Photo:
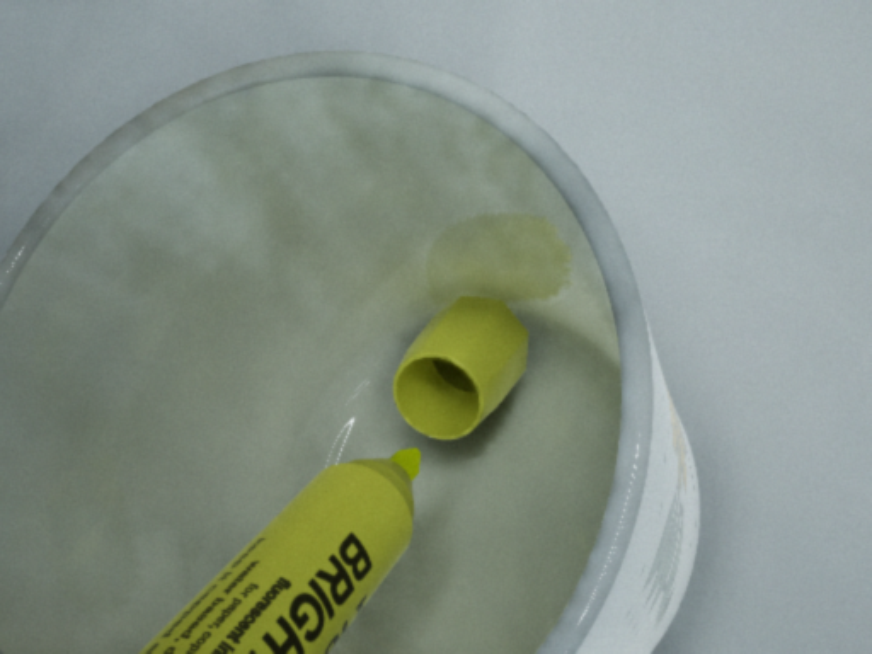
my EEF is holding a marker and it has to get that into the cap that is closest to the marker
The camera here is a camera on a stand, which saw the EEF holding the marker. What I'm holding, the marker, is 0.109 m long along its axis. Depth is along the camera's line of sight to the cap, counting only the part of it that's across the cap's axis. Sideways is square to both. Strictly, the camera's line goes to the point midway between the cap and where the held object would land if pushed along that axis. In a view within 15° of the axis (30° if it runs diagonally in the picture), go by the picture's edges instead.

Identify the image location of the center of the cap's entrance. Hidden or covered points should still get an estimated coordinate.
(437, 397)
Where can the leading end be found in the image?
(410, 456)
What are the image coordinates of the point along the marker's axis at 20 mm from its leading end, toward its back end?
(348, 527)
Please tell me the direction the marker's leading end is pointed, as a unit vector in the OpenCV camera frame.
[0.40, -0.39, 0.83]
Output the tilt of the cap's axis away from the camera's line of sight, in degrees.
33.8
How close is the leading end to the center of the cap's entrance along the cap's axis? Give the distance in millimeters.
21.2 mm
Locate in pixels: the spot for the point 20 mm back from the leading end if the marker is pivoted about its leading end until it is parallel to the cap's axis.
(356, 528)
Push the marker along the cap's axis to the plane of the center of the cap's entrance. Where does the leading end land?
(457, 394)
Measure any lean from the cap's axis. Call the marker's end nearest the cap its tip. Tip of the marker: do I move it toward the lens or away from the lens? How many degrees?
Away from the lens, 2.4°
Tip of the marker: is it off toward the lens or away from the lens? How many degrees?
Toward the lens, 2.4°
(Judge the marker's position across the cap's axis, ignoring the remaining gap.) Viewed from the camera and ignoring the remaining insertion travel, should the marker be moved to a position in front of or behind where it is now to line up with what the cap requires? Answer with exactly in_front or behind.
behind
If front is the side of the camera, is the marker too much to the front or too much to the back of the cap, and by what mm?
Too much to the front, 2.9 mm.
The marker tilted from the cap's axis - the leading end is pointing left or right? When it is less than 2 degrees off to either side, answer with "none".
Right
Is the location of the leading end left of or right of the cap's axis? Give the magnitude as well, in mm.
2.3 mm right
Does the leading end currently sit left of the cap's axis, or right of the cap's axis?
Right
